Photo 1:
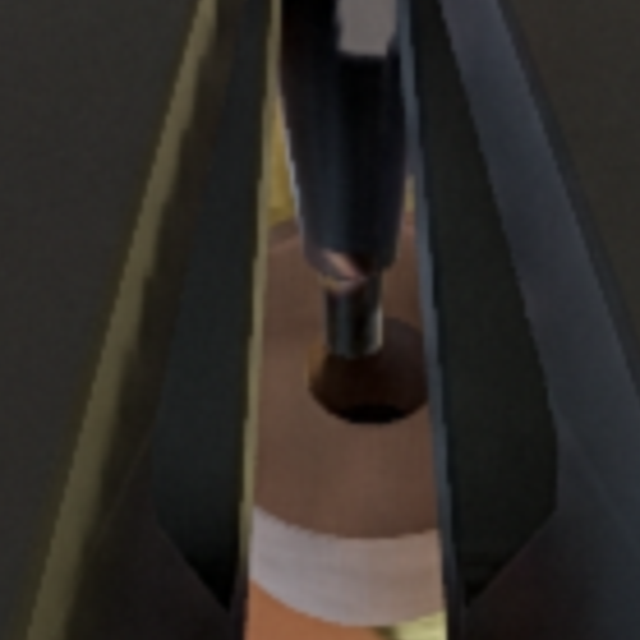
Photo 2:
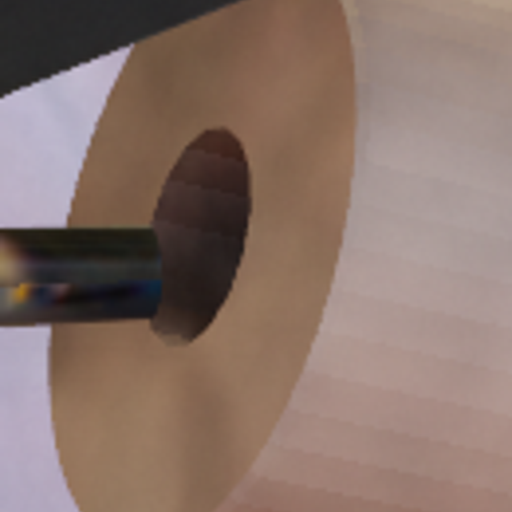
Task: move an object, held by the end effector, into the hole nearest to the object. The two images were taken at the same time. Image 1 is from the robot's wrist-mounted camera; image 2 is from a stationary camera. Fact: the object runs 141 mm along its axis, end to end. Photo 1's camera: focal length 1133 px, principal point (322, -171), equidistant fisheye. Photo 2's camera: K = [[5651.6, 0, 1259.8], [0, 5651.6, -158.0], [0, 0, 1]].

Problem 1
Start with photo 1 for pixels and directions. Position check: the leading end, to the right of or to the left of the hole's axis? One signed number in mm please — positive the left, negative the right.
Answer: 1.8
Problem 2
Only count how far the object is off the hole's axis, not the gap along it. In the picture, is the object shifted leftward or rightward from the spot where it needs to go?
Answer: It's shifted leftward.
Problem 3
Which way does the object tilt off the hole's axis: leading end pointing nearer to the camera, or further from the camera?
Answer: nearer
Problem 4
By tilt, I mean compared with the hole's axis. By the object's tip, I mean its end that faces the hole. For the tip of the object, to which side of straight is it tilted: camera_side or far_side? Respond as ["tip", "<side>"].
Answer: ["tip", "camera_side"]
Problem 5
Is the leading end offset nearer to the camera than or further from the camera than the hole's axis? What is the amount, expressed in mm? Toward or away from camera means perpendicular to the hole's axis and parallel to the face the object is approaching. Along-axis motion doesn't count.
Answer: further, 2.0 mm
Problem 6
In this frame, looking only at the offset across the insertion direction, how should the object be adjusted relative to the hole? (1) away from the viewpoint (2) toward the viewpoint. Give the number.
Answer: 2
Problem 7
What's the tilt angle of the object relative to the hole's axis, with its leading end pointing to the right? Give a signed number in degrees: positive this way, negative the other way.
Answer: 0
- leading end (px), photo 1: (353, 339)
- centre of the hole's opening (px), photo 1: (371, 368)
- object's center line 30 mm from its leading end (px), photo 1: (348, 81)
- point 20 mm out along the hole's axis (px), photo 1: (371, 257)
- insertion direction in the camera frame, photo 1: [0.04, 0.83, 0.56]
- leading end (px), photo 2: (150, 273)
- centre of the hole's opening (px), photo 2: (196, 236)
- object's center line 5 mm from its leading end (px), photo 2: (65, 274)
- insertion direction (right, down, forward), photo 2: [0.79, 0.25, 0.57]
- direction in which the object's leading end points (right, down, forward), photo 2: [0.89, 0.02, 0.45]
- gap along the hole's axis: 2.5 mm
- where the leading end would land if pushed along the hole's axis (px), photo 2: (189, 281)
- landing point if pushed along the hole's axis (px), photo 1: (353, 351)
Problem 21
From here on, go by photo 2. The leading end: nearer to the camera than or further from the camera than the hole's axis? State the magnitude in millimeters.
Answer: nearer, 0.5 mm
